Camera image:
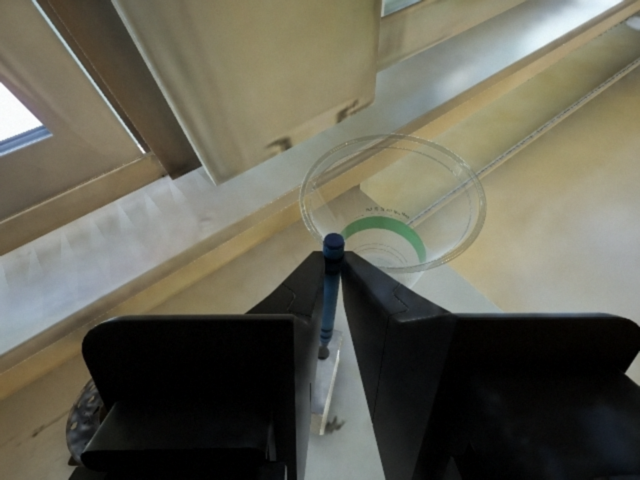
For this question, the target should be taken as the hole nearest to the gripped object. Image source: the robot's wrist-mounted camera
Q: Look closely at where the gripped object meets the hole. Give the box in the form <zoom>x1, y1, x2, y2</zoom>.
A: <zoom>270, 300, 370, 400</zoom>
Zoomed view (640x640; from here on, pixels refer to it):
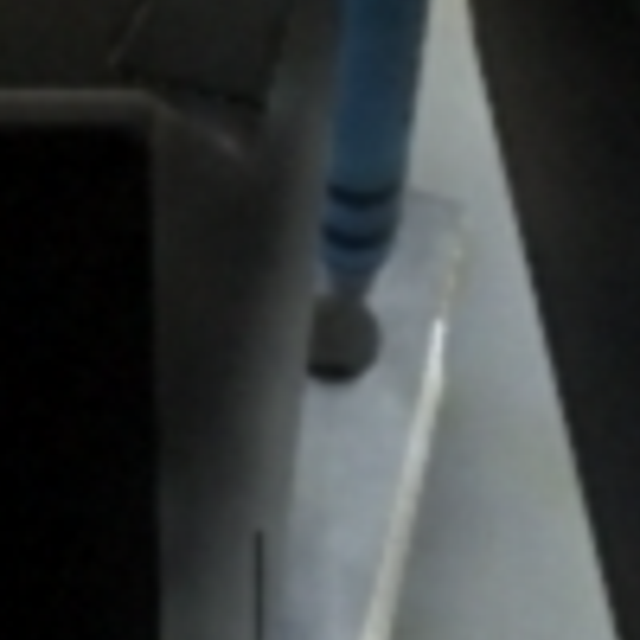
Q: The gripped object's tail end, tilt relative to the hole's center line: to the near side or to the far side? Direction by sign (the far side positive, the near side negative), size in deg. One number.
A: -5
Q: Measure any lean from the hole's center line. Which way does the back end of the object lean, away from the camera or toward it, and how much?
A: Toward the camera, 5 degrees.
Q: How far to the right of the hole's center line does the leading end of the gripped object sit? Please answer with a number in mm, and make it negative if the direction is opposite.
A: 0.7
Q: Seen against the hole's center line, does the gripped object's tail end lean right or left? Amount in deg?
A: left, 1°
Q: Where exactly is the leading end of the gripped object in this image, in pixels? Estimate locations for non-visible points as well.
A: (348, 290)
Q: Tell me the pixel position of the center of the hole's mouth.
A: (334, 336)
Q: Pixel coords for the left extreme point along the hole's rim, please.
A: (287, 329)
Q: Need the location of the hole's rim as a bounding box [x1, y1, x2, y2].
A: [286, 292, 381, 383]
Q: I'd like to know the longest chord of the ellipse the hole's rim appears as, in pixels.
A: 96 px
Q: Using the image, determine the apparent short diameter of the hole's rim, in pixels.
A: 89 px
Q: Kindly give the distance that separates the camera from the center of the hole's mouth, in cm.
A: 18.0 cm
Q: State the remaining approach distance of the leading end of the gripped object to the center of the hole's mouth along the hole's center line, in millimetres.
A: 7.2 mm
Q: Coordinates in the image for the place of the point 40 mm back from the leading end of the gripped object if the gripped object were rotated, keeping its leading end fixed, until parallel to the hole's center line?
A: (384, 14)
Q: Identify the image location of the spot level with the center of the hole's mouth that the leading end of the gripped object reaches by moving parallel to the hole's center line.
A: (343, 330)
